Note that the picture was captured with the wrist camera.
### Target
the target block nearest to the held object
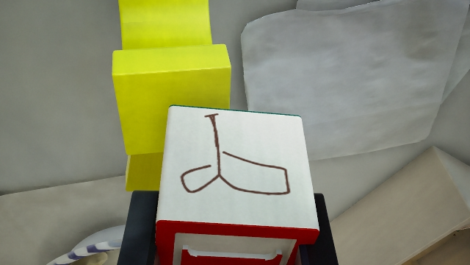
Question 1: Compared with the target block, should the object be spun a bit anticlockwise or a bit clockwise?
anticlockwise

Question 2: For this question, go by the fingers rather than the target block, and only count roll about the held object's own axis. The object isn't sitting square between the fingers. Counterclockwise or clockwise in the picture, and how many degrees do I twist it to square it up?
Counterclockwise, 6.3°

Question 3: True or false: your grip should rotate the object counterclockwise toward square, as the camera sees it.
True

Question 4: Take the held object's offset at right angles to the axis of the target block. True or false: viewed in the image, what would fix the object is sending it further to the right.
False

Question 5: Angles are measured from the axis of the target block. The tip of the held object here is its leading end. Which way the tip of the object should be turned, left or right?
It should be turned to the left.

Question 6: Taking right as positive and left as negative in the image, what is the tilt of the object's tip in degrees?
7.6°
